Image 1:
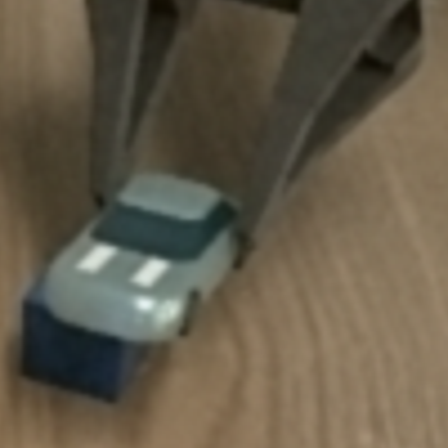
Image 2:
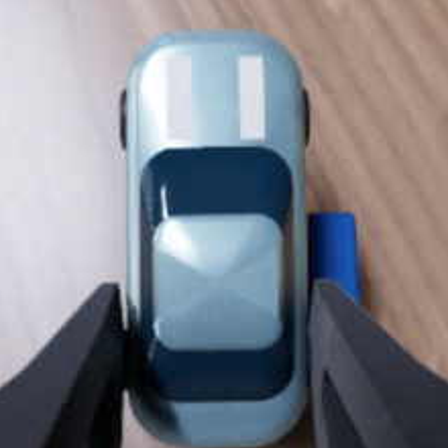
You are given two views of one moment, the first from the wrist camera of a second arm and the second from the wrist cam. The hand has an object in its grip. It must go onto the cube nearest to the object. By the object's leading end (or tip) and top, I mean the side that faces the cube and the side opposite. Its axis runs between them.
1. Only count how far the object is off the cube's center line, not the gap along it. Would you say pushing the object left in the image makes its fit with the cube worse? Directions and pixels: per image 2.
Yes
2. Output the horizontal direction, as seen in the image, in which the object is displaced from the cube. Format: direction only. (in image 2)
left
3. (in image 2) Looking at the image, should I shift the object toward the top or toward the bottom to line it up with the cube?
Shift it toward the bottom of the image.
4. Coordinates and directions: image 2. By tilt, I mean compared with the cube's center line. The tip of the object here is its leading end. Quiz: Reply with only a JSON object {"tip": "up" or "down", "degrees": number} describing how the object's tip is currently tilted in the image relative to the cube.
{"tip": "up", "degrees": 10.3}
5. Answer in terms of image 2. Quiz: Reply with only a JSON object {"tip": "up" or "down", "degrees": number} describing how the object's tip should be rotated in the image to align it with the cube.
{"tip": "down", "degrees": 10.3}
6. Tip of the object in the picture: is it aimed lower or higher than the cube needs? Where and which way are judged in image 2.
higher
